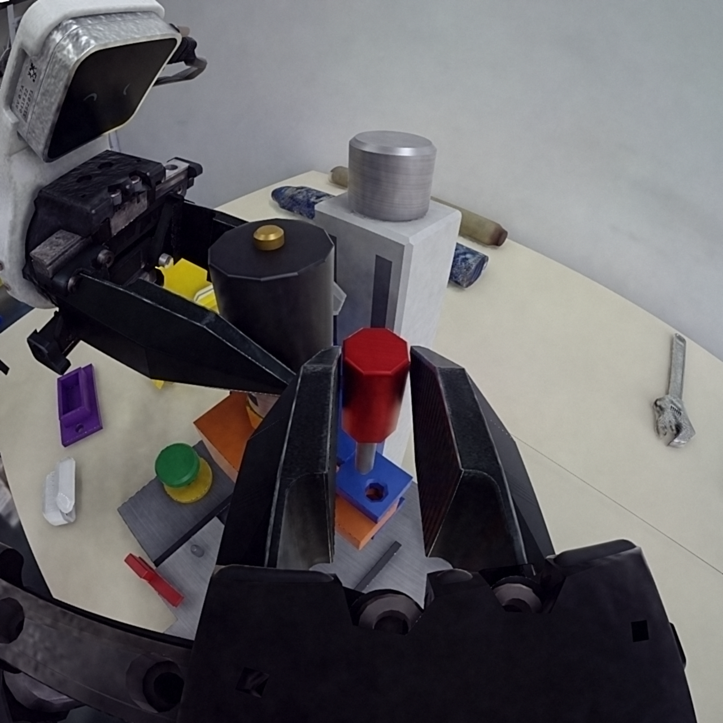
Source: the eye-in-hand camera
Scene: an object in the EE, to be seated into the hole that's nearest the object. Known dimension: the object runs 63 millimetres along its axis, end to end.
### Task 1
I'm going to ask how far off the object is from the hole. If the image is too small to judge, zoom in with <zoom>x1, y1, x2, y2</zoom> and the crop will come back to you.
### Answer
<zoom>320, 420, 420, 520</zoom>
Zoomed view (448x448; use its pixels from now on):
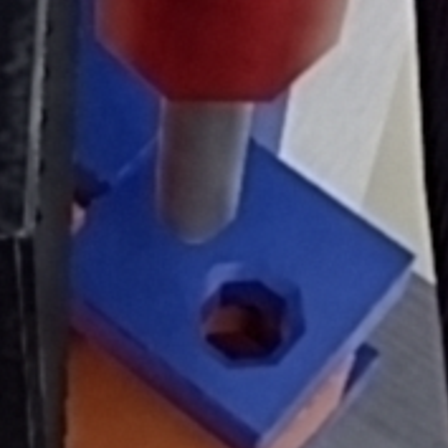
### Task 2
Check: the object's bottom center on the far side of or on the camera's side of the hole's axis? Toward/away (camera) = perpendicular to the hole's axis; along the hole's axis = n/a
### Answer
far side
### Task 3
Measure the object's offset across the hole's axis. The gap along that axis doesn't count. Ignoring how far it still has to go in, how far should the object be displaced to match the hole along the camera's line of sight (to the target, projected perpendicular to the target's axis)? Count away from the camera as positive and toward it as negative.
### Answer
-2 mm
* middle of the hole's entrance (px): [246, 314]
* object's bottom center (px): [192, 229]
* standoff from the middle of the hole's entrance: 10 mm
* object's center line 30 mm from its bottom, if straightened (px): [213, 28]
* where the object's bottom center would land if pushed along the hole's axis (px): [187, 280]
